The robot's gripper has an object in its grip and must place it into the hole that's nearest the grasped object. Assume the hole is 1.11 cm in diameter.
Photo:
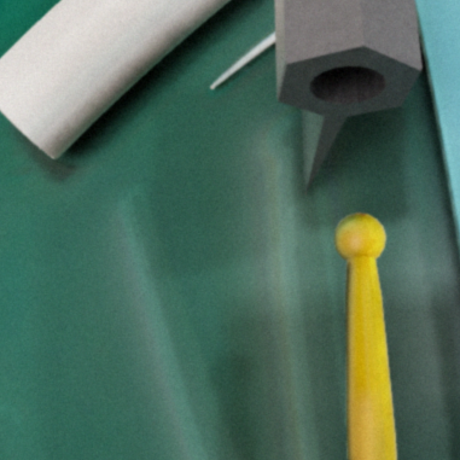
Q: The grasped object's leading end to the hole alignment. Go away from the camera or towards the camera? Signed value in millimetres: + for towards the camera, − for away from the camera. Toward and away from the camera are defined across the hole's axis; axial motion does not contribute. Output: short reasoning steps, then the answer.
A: Leading end at (358, 213), hole at (347, 85)
Gap along the axis ≈ 19.6 mm
Pushed straight in, it lands at (349, 91)
Its miss has a component of 5.4 px away from the camera
Scale that way ≈ 3.3 px/mm
Offset = 5.4 / 3.3 = 1.6 mm
Final answer: +1.6

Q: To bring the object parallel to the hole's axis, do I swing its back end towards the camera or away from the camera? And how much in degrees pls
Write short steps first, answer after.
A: If it were straight, the object would be seen about 70° from end-on
It's seen about 73° from end-on
Its back end leans 73 - 70 = 3° away from the camera, so its leading end points towards the camera
Final answer: towards, 3°

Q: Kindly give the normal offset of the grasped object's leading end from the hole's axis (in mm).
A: 1.6 mm
